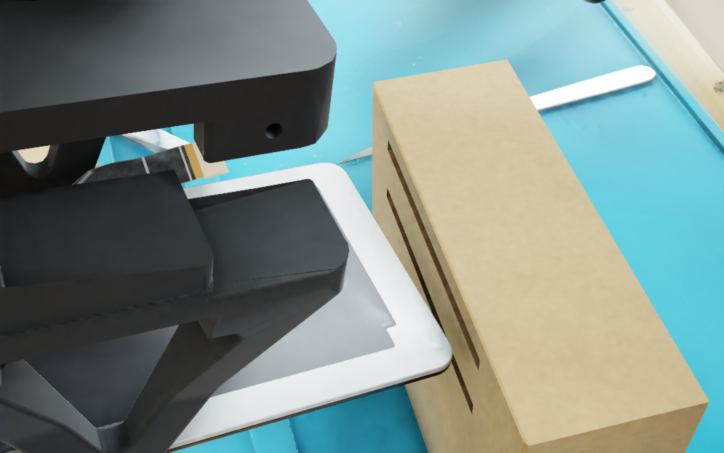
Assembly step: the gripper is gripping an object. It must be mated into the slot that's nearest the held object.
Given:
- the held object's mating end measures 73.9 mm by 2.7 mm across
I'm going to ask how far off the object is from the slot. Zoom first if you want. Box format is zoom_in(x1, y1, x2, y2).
zoom_in(200, 43, 610, 453)
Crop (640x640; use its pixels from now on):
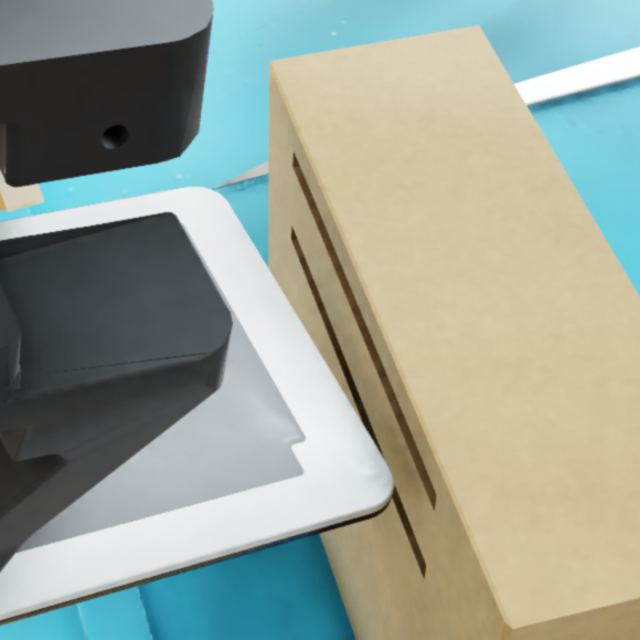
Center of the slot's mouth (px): (356, 312)
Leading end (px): (303, 329)
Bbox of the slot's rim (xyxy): [292, 149, 436, 511]
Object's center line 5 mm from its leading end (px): (275, 336)
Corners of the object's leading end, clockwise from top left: (222, 189), (402, 485), (398, 496), (220, 200)
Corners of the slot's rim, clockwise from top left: (293, 149), (436, 494), (434, 511), (292, 166)
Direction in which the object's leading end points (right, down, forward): [0.91, -0.20, 0.37]
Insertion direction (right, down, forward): [0.97, -0.19, 0.17]
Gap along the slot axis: 8.1 mm
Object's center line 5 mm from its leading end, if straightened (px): (273, 335)
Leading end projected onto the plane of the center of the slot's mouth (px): (350, 320)
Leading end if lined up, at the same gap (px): (308, 322)

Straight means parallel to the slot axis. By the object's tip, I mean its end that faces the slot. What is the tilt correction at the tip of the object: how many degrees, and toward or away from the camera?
11.9° toward the camera

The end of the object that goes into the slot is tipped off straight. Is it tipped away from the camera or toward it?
away

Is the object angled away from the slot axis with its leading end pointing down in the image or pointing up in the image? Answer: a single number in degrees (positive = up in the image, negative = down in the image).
1.3

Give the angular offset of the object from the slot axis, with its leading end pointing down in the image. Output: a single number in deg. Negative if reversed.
-1.3

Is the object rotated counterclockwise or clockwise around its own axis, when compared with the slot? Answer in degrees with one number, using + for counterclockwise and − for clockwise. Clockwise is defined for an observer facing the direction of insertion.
0.7

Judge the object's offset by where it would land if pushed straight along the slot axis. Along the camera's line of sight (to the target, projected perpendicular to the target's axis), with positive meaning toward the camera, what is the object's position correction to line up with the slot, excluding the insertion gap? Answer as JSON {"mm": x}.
{"mm": 5.2}

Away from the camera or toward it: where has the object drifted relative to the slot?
Away from it
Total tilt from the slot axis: 12.0°
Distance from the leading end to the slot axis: 5.3 mm
